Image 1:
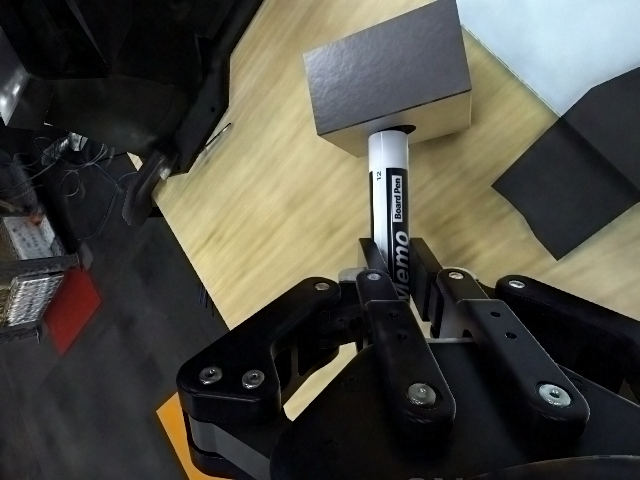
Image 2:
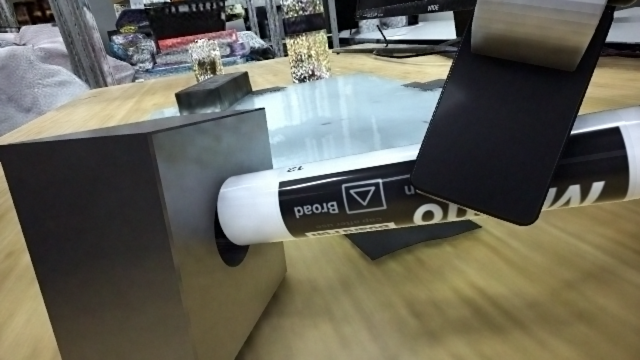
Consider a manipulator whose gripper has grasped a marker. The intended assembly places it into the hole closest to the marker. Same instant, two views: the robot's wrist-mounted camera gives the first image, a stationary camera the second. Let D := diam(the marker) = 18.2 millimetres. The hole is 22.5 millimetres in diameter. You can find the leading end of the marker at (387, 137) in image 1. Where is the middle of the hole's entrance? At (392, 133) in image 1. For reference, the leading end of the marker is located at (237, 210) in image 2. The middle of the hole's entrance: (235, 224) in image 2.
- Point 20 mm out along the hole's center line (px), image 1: (399, 174)
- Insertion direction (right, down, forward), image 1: [-0.17, -0.98, 0.01]
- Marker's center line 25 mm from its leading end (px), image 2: (325, 197)
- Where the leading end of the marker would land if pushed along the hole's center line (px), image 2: (229, 210)
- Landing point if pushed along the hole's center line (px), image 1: (386, 132)
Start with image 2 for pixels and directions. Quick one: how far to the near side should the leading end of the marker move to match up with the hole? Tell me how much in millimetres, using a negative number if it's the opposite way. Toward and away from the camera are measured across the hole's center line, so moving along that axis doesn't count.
-3.0
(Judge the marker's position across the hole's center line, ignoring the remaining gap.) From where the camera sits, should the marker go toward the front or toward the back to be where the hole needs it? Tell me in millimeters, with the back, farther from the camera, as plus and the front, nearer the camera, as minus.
+3.0 mm
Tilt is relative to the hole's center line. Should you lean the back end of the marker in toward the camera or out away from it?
away
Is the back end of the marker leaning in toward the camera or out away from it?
toward
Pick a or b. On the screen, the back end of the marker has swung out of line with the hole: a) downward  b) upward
b
